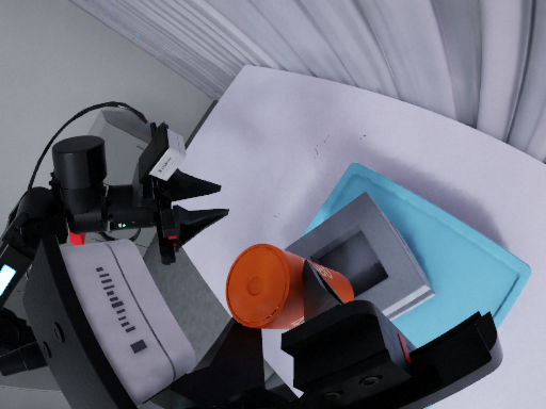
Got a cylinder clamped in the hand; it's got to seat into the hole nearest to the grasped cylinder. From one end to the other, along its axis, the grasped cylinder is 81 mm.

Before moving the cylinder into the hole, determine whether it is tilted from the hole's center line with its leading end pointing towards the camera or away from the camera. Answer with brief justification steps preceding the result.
If it were straight, the cylinder would be seen about 24° from end-on
It's seen about 28° from end-on
Its rear end leans 28 - 24 = 4° away from the camera, so its leading end points towards the camera
Final answer: Towards
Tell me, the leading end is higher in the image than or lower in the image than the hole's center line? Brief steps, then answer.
Leading end at (326, 300), hole at (346, 266)
Gap along the axis ≈ 10.9 mm
Pushed straight in, it lands at (331, 300)
Its miss has a component of 36.2 px down in the image
Scale that way ≈ 1.26 px/mm
Offset = 36.2 / 1.26 = 28.7 mm
Final answer: Lower
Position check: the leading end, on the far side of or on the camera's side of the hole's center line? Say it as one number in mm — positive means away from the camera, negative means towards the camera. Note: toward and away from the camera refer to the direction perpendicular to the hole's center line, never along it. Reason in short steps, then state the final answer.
Leading end at (326, 300), hole at (346, 266)
Gap along the axis ≈ 10.9 mm
Pushed straight in, it lands at (331, 300)
Its miss has a component of 8.3 px away from the camera
Scale that way ≈ 1.16 px/mm
Offset = 8.3 / 1.16 = 7.2 mm
Final answer: 7.2
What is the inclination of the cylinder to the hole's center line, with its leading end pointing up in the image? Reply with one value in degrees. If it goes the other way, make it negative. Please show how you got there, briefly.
Leading end at (326, 300)
50 mm back along its center line: (288, 292)
If it were straight, that would be at (291, 298)
The difference has a component of 5.1 px up in the image
At about 1.62 px/mm, that's 5.1 / 1.62 = 3.1 mm
Its rear end leans asin(3.1 / 50) = 4° that way, so its leading end points down in the image
Final answer: -4
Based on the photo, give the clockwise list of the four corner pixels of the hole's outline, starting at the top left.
(309, 256), (357, 223), (389, 276), (334, 309)
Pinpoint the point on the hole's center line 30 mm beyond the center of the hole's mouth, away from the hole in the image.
(331, 261)
